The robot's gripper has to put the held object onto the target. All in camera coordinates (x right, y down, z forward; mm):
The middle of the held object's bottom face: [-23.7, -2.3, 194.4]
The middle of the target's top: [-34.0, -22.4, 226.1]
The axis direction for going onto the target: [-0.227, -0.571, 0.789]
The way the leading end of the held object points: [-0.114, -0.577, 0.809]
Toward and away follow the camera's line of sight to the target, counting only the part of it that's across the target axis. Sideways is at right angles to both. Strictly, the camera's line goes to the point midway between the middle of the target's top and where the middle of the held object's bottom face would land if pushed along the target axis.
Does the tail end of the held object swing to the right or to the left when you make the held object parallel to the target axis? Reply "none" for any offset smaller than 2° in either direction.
Right
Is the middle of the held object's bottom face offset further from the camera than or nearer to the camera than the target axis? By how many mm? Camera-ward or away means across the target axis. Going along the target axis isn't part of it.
2.1 mm nearer
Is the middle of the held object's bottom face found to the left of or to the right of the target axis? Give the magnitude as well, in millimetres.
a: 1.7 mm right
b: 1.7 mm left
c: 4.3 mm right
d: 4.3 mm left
a
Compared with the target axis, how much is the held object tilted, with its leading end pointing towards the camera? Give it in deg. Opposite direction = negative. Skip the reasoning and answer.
-1.0
